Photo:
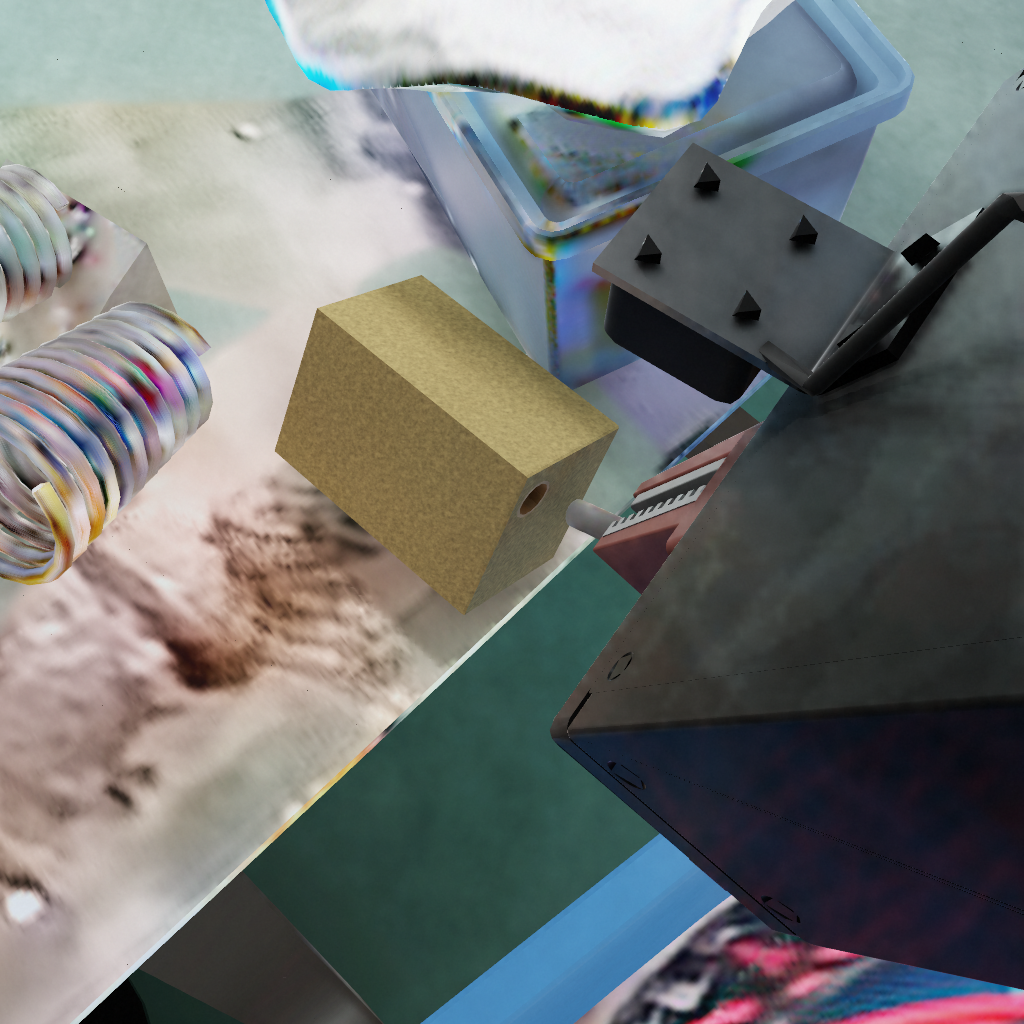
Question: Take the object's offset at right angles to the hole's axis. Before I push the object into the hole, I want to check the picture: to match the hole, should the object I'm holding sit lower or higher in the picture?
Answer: lower
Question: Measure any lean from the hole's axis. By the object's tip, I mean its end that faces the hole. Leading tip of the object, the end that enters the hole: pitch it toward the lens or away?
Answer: Toward the lens
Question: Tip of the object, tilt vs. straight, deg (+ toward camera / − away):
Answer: -10°
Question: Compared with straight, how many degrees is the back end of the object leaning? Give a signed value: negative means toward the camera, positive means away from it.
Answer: -10°
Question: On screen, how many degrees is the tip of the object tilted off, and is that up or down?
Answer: 13°, down
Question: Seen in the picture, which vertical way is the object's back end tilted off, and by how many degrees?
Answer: Up, 13°
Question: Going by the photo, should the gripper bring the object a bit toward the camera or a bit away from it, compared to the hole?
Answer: A bit toward the camera, 7 mm.
